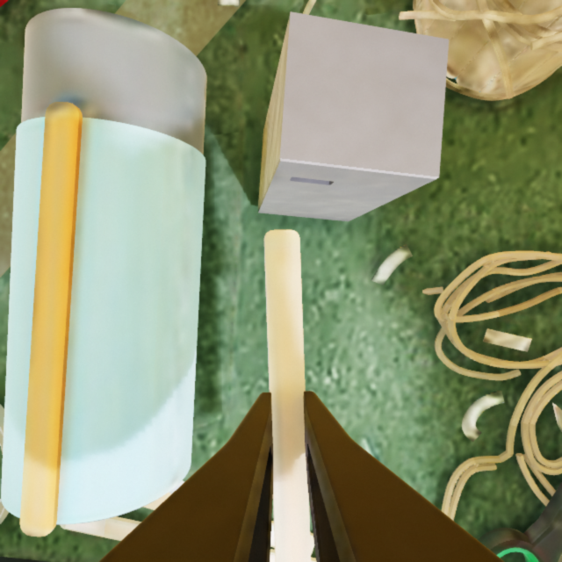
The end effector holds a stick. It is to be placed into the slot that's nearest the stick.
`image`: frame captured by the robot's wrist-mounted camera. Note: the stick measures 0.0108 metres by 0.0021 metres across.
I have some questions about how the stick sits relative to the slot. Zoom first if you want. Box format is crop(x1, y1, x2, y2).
crop(150, 130, 380, 360)
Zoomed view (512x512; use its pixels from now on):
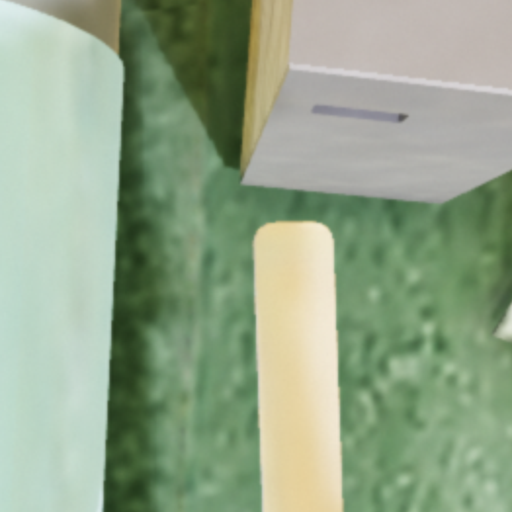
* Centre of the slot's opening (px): (359, 114)
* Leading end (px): (292, 222)
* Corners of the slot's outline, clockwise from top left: (314, 104), (409, 114), (401, 123), (309, 113)
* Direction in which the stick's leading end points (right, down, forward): [-0.03, -1.00, 0.00]
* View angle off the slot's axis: 74.5 degrees
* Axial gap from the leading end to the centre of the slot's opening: 16.1 mm
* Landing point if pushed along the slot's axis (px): (301, 104)
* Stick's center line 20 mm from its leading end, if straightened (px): (282, 369)
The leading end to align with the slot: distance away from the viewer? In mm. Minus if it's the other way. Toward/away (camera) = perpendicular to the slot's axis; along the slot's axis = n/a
2.6
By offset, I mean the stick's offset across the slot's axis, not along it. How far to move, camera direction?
2.6 mm away from the camera.
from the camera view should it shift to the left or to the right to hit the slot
to the right
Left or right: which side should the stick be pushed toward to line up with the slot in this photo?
right
